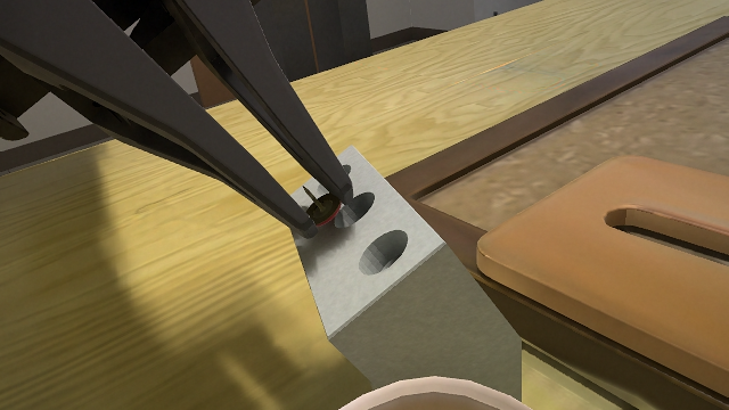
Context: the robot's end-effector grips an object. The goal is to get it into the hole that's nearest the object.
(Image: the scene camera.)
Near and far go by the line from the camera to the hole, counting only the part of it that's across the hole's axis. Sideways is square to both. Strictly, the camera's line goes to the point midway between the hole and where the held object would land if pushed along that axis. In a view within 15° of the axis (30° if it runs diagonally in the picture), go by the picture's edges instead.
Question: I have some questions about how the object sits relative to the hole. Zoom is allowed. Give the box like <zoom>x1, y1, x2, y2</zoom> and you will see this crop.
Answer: <zoom>280, 170, 400, 290</zoom>
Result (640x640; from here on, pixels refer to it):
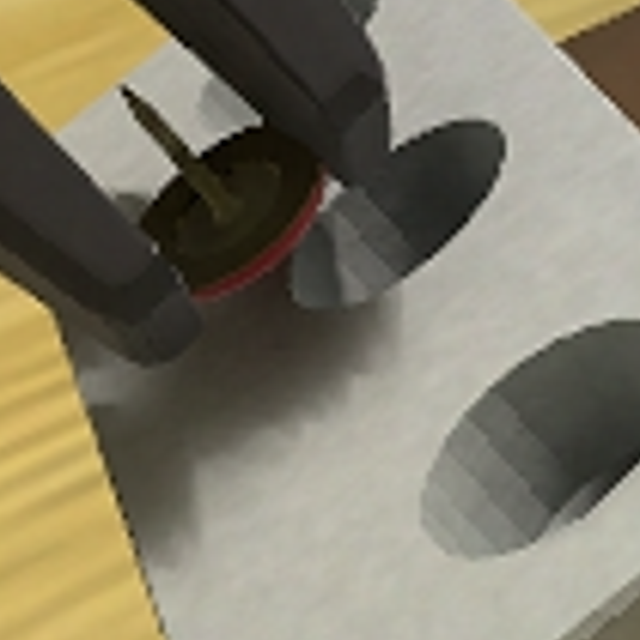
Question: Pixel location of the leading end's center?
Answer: (254, 240)
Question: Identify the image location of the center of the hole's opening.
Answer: (396, 212)
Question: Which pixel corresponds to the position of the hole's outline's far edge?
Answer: (359, 173)
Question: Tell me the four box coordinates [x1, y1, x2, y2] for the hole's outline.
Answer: [290, 117, 506, 309]
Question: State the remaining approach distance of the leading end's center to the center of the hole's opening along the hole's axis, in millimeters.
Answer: 3.1 mm
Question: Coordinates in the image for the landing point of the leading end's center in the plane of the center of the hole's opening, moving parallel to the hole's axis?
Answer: (293, 284)
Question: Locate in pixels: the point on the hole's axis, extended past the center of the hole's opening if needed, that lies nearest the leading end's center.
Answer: (357, 167)
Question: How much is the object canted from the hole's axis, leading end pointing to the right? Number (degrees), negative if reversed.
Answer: -1
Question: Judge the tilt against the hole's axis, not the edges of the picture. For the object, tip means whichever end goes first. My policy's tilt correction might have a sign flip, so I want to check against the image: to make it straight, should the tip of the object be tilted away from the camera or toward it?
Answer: The tip should be tilted toward the camera.
